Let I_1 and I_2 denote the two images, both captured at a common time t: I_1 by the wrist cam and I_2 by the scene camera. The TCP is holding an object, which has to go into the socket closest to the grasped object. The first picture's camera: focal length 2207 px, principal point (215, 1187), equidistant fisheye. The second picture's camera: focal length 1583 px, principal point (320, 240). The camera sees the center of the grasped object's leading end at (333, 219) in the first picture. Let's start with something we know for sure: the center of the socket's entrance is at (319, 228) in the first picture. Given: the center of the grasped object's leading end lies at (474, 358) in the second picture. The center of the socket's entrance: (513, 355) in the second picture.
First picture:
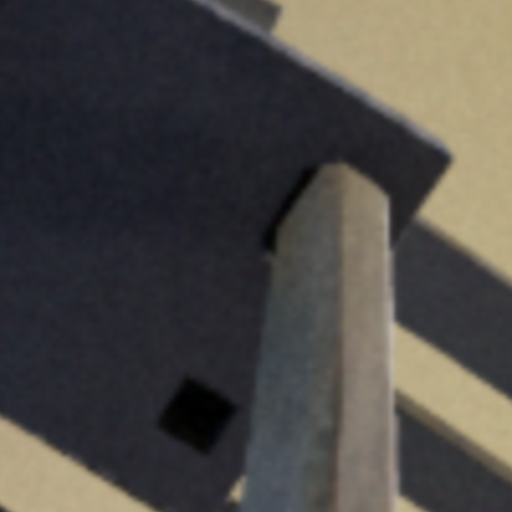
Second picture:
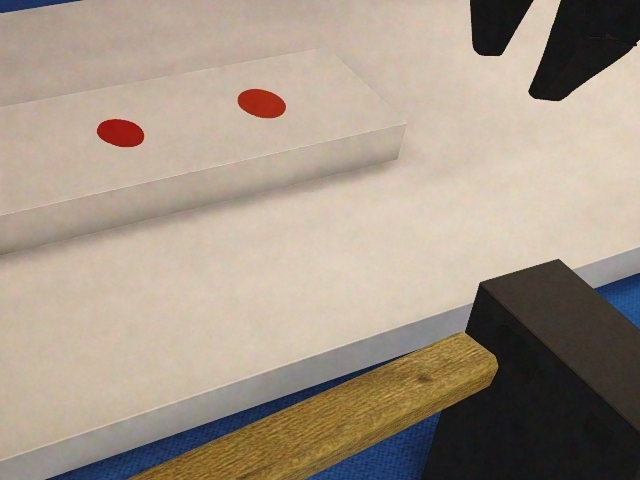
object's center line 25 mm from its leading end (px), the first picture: (329, 272)
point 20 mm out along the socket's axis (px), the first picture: (322, 248)
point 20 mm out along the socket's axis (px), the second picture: (459, 373)
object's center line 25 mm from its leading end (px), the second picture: (414, 387)
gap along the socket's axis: 11.7 mm
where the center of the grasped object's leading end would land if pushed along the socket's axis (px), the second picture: (505, 348)
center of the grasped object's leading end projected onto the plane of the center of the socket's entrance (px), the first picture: (331, 209)
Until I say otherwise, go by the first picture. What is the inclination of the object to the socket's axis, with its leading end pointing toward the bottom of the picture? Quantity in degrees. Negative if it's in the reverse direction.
-9
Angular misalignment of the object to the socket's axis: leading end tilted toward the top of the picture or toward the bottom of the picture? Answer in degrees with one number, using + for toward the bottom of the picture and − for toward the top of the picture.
-9
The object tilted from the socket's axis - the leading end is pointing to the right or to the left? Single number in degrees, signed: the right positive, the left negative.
3
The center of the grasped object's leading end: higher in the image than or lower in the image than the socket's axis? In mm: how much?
higher, 3.0 mm
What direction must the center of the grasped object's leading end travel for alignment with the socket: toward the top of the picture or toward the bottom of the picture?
down
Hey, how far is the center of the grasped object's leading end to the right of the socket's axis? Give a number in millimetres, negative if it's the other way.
1.7
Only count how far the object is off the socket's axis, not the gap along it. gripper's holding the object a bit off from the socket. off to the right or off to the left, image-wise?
to the right
